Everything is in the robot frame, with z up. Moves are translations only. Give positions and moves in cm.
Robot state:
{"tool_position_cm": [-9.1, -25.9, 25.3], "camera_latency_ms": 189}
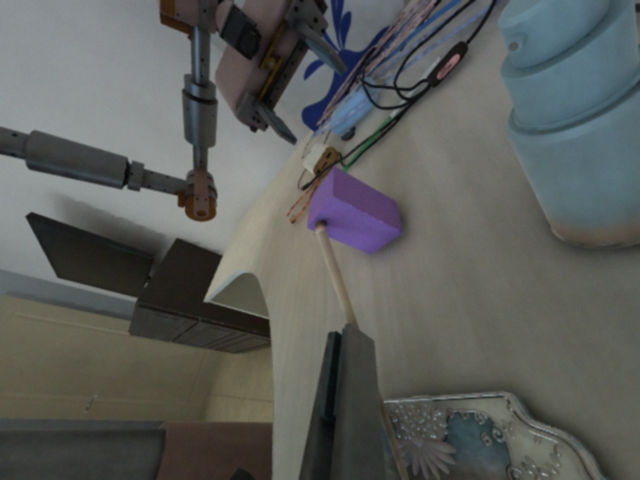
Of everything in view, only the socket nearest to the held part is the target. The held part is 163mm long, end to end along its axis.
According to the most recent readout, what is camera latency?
189 ms
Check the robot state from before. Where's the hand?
[-9.1, -25.9, 25.3]
